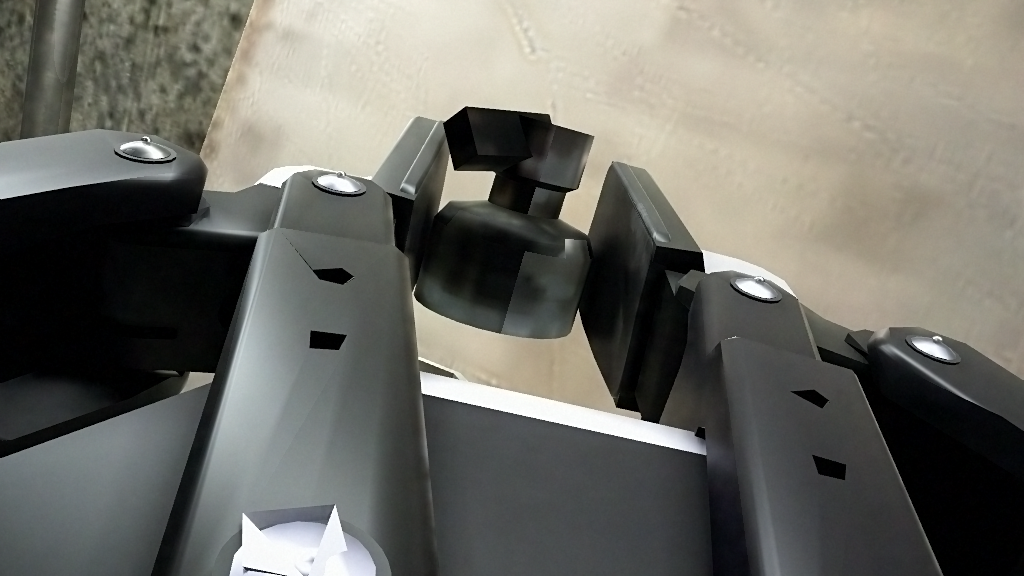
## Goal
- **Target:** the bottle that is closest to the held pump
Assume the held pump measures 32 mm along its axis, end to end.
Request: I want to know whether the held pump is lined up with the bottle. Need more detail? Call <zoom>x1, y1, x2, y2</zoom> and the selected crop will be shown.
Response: <zoom>240, 40, 700, 500</zoom>
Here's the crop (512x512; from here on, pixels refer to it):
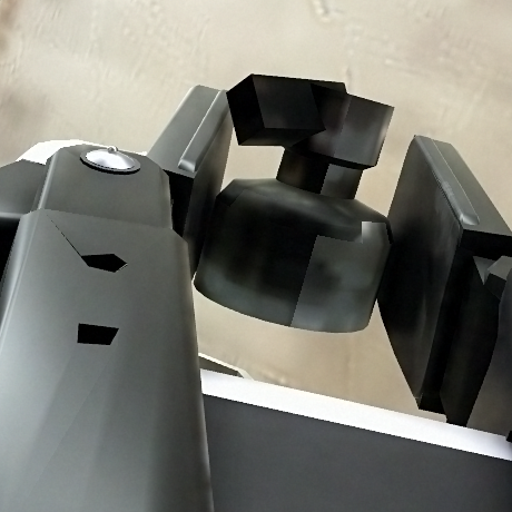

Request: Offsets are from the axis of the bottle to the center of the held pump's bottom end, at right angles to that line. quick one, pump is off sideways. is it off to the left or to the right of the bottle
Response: to the right
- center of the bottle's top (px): (196, 374)
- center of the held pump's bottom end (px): (281, 305)
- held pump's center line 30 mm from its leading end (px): (343, 94)
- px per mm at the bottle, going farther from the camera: 2.4
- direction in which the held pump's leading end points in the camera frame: [-0.28, 0.94, 0.18]
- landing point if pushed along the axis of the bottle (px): (256, 390)
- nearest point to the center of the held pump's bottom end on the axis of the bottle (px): (220, 288)
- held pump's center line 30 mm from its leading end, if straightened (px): (342, 94)
